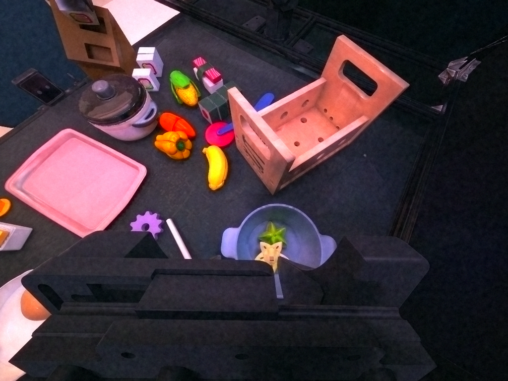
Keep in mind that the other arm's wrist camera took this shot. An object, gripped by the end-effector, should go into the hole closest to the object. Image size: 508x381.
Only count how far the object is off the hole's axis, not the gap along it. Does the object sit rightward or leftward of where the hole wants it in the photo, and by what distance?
Leftward, 6.8 mm
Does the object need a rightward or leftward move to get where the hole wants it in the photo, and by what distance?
Rightward, 6.8 mm
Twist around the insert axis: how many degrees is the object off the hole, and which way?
10.0°, counterclockwise
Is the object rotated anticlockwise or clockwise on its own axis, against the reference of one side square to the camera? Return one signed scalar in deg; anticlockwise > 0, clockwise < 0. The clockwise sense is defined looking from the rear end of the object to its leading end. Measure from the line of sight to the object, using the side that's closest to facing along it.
-33.1
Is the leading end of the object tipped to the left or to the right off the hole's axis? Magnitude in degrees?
right, 0.1 deg
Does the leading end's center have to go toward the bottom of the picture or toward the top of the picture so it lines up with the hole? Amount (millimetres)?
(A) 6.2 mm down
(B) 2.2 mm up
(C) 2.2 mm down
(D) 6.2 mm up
A
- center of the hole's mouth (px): [91, 23]
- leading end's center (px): [84, 16]
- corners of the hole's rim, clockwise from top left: [75, 10], [103, 17], [107, 34], [80, 28]
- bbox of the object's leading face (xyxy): [67, 7, 100, 25]
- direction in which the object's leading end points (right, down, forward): [-0.35, -0.35, 0.87]
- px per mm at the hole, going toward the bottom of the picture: 0.8
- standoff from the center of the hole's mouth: 3.3 mm
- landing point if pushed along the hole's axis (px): [85, 17]
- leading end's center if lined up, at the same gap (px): [90, 22]
